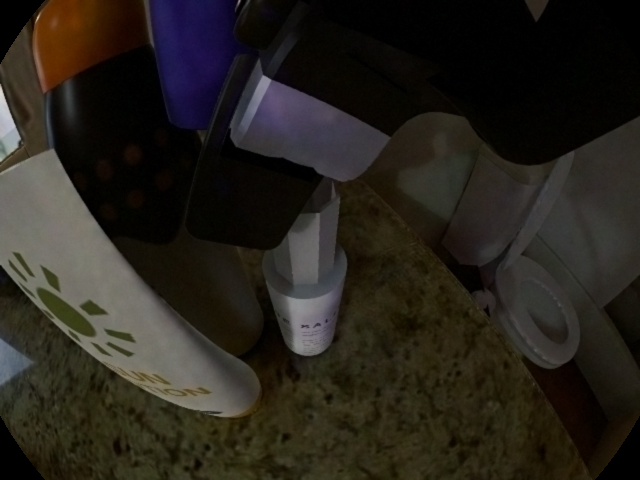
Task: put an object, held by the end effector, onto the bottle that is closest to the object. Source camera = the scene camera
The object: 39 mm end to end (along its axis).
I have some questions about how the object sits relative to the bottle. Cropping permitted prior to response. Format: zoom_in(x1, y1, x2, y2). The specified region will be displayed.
zoom_in(70, 0, 430, 360)
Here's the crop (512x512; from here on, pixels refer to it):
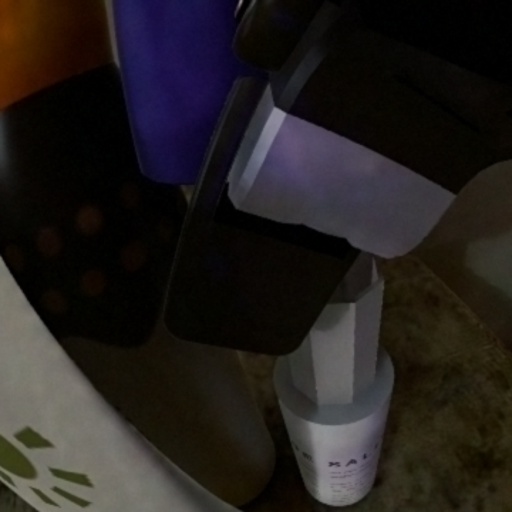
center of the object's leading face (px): (246, 140)
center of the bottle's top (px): (328, 268)
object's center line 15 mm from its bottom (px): (238, 51)
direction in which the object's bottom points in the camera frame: [-0.03, 0.65, 0.76]
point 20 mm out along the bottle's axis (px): (326, 180)
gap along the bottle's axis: 29.5 mm
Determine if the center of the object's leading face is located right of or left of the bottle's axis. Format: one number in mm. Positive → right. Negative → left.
-12.9
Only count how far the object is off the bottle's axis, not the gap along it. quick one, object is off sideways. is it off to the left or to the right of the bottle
to the left
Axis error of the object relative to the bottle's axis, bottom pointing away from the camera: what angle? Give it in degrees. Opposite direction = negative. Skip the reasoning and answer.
1
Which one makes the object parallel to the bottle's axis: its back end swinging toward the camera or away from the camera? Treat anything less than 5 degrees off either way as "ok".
ok
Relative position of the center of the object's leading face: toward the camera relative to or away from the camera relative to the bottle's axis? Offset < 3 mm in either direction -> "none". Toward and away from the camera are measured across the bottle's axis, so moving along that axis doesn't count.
none
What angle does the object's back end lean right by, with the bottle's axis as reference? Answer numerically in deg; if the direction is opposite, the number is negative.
1
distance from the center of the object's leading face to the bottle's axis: 13.0 mm
